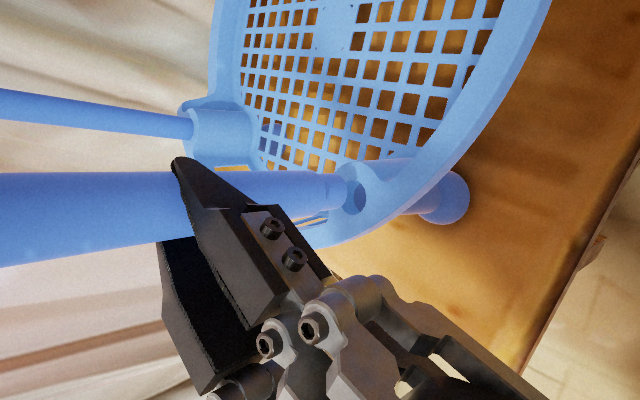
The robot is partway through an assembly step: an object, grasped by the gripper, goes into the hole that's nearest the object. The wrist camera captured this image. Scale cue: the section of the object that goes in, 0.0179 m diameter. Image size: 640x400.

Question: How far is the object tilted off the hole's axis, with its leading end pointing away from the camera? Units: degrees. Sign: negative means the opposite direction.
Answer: 7
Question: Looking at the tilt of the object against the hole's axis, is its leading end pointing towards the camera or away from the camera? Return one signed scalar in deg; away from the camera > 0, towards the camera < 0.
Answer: 7
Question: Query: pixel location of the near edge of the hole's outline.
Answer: (366, 197)
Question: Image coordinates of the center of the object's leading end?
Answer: (333, 191)
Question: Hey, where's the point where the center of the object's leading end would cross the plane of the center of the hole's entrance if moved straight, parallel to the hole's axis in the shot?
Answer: (354, 191)
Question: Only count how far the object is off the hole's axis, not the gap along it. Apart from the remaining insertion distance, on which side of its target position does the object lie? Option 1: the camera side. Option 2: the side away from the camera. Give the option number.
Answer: 1
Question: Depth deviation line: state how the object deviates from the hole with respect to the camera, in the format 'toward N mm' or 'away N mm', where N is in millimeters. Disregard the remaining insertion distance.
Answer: toward 2 mm
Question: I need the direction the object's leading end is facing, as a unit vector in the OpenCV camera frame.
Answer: [0.62, -0.07, 0.78]
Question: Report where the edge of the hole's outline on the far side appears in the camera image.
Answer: (339, 197)
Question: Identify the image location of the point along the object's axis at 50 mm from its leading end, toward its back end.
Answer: (258, 197)
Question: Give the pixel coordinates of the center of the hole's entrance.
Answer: (352, 197)
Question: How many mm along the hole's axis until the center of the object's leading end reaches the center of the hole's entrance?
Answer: 16 mm
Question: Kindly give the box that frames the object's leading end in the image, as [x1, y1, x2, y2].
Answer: [319, 173, 348, 208]
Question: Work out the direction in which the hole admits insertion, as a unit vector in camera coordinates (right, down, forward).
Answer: [0.72, -0.01, 0.70]
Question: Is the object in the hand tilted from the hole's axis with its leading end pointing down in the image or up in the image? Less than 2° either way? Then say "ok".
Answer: up
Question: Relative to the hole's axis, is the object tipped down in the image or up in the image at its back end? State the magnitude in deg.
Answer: down, 4°
